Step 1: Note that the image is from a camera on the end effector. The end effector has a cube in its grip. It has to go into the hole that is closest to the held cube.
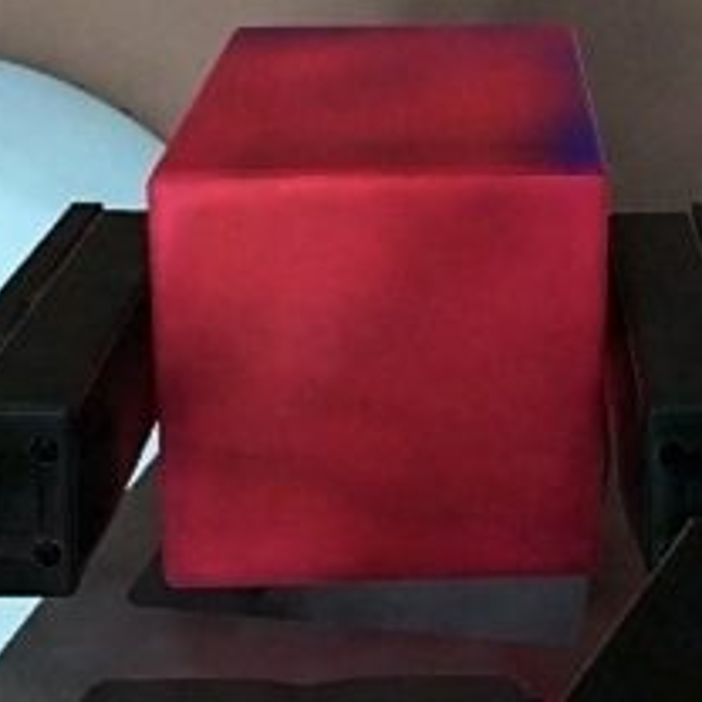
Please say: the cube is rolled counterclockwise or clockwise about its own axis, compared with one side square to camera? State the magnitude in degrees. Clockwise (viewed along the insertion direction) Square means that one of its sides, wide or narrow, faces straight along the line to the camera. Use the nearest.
4° clockwise
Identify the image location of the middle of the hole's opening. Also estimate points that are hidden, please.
(405, 479)
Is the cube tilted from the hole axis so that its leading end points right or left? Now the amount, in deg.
1° left
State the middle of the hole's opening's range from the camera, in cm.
19.0 cm
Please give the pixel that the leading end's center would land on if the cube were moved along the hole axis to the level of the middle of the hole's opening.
(398, 480)
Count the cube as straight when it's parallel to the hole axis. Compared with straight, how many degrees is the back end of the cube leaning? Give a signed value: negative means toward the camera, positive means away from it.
-4°
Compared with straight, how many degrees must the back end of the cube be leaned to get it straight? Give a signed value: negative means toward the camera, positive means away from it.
+4°
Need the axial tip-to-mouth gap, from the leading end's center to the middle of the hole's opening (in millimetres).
5
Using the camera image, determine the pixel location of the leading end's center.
(397, 445)
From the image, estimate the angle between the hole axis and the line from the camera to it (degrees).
58
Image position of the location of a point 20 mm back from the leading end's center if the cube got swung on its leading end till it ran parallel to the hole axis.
(391, 299)
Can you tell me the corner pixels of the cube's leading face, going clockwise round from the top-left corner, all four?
(243, 340), (569, 335), (601, 583), (161, 596)
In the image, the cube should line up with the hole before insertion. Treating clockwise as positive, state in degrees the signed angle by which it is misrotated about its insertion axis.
-12°
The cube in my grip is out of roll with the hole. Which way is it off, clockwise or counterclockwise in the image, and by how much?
Counterclockwise, by 12°.
